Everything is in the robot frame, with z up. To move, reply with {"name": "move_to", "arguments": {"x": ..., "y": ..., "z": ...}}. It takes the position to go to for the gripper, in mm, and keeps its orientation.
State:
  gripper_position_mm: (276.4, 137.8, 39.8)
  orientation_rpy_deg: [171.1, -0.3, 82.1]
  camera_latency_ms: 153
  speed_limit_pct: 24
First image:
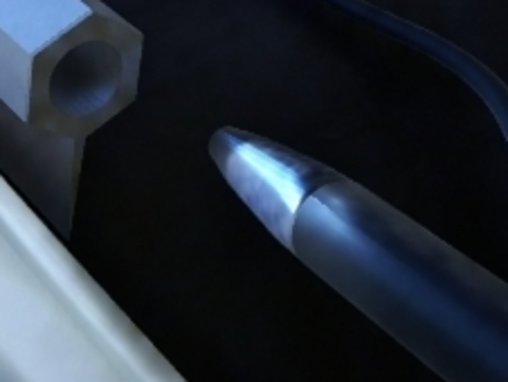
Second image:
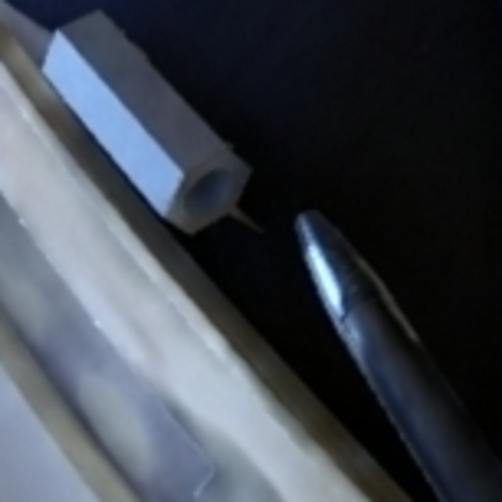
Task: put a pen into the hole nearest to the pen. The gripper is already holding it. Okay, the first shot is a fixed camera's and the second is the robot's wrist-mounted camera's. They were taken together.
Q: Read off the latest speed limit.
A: 24%
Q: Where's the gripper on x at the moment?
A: 276.4 mm
